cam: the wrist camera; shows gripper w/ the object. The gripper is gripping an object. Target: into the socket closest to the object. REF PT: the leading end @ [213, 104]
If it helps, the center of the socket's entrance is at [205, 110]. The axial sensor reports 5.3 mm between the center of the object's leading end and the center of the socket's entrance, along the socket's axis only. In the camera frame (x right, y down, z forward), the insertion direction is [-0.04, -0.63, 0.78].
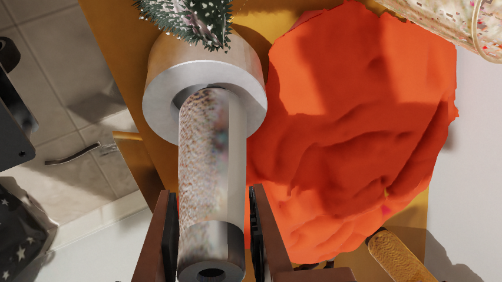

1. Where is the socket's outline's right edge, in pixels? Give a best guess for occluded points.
[240, 109]
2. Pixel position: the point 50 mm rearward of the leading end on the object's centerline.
[212, 165]
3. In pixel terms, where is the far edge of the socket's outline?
[205, 133]
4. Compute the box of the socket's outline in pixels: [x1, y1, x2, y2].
[169, 83, 240, 133]
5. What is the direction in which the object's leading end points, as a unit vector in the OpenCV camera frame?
[-0.03, -0.59, 0.80]
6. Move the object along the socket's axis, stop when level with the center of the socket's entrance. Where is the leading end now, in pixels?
[213, 99]
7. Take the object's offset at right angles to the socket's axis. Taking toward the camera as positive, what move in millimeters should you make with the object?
-10.1 mm
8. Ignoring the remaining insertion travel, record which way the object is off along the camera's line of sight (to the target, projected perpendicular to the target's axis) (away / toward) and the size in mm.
Toward, 10.1 mm
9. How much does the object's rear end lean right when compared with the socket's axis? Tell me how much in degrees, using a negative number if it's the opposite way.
-1
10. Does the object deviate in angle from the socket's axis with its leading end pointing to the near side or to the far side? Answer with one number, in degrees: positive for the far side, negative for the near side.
2
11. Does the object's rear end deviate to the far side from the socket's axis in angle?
No
